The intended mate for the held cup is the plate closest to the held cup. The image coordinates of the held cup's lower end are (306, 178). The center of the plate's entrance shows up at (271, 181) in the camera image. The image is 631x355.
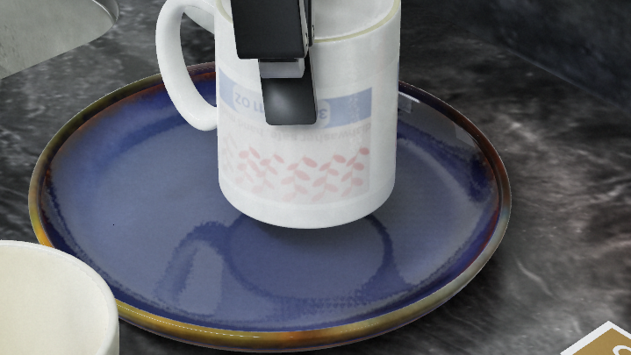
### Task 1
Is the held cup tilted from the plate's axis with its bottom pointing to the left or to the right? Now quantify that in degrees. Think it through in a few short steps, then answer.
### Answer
Bottom at (306, 178)
20 mm back along its center line: (307, 142)
If it were straight, that would be at (307, 143)
The difference has a component of 0.3 px to the left
At about 2.2 px/mm, that's 0.3 / 2.2 = 0.1 mm
Its top leans asin(0.1 / 20) = 0° that way
Answer: 0 deg
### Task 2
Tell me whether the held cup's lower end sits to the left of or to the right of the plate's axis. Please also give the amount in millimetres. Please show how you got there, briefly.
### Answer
Bottom at (306, 178), plate at (271, 181)
Gap along the axis ≈ 1.0 mm
Pushed straight in, it lands at (306, 180)
Its miss has a component of 35.6 px to the right
Scale that way ≈ 2.17 px/mm
Offset = 35.6 / 2.17 = 16.4 mm
Answer: 16.4 mm right
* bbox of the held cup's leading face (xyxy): [219, 132, 394, 229]
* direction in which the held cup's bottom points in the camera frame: [-0.01, 0.83, 0.55]
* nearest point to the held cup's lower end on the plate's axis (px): (271, 179)
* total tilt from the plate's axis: 1 deg
